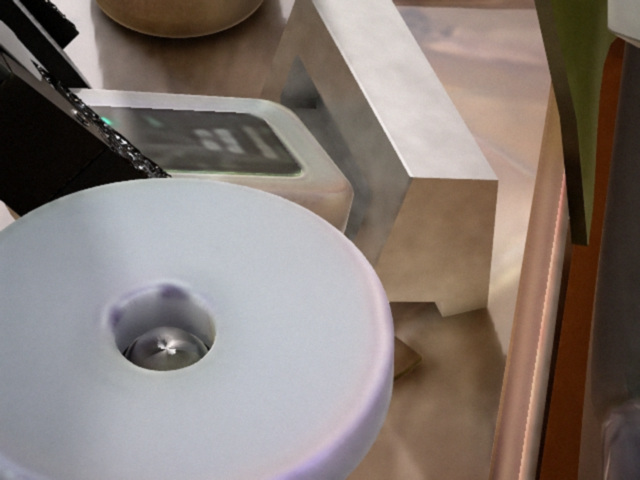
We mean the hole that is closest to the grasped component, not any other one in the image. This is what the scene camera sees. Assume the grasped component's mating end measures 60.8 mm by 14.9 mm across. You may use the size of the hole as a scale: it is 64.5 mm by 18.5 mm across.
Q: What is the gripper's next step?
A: Twist the grasped component 11.1 deg clockwise, as seen from its back end. Move the grasped component 6.3 mm up in the image. Then slide it straight in.
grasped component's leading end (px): (320, 168)
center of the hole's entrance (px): (323, 146)
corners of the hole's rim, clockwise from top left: (296, 51), (373, 194), (352, 246), (277, 102)
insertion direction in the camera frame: [0.89, 0.02, 0.45]
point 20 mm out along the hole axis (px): (259, 144)
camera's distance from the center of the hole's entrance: 71.2 cm
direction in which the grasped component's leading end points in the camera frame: [0.90, 0.02, 0.44]
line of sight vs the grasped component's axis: 63.6 deg

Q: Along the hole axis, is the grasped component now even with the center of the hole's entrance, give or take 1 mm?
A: yes
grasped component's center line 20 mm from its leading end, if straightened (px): (255, 166)
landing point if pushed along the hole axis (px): (321, 168)
